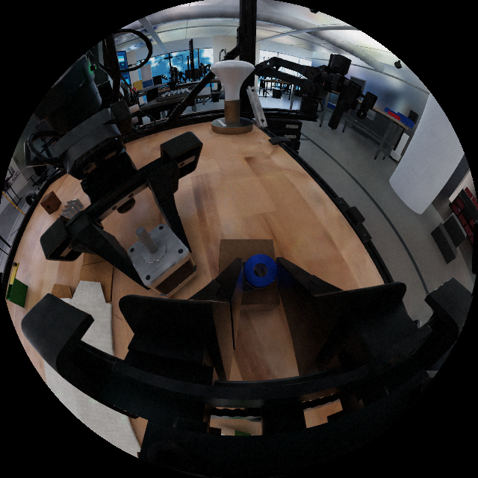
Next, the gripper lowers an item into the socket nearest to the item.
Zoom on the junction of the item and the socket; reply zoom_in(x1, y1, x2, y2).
zoom_in(210, 230, 310, 330)
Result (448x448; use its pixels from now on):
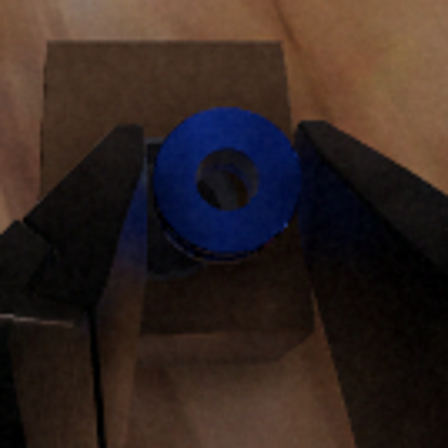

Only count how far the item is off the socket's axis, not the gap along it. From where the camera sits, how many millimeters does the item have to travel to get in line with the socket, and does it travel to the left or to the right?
9 mm, to the left

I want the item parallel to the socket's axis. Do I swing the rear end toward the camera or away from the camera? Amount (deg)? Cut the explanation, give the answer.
away, 11°

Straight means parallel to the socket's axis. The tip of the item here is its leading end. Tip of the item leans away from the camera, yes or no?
Yes

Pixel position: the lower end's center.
(220, 198)

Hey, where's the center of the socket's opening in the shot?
(161, 205)

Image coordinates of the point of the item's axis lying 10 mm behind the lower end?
(225, 185)

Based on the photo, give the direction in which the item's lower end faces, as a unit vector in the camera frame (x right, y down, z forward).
[0.05, 0.39, 0.92]

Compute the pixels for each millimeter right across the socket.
6.3

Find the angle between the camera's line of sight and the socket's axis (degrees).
21°

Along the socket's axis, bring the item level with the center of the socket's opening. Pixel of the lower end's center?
(214, 215)

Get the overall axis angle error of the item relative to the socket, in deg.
11°
